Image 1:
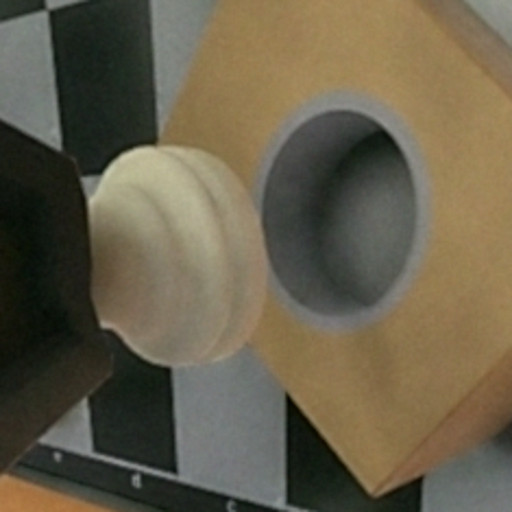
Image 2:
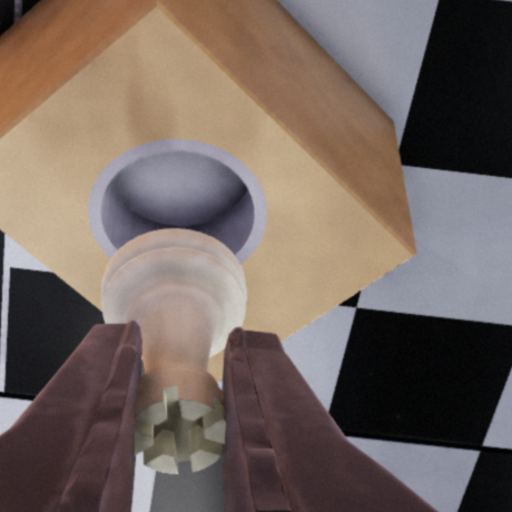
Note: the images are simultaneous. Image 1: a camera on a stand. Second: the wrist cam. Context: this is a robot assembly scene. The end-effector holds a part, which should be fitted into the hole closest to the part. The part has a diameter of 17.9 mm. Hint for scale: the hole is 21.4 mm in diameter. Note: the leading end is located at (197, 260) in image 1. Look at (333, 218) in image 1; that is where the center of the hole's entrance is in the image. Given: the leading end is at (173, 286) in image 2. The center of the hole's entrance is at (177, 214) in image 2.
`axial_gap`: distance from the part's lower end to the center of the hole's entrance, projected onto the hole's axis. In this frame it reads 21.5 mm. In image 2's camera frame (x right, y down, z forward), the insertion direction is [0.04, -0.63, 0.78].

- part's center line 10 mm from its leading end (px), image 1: (101, 265)
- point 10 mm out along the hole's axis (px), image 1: (276, 212)
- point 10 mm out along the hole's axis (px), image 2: (174, 259)
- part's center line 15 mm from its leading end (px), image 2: (176, 363)
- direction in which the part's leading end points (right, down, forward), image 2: [-0.02, -0.60, 0.80]
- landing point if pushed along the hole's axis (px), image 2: (179, 187)
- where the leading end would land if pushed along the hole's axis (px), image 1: (334, 262)
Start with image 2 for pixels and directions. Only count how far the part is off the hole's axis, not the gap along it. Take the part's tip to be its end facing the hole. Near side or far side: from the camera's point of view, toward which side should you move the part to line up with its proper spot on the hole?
Far side
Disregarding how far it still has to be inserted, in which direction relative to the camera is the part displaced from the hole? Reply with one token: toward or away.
toward
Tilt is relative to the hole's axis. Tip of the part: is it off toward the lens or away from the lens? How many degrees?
Away from the lens, 3°
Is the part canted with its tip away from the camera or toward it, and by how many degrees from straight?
Tip away from the camera, 3°
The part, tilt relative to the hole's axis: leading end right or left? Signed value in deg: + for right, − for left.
-3
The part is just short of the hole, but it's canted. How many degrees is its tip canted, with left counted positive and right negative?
+3°
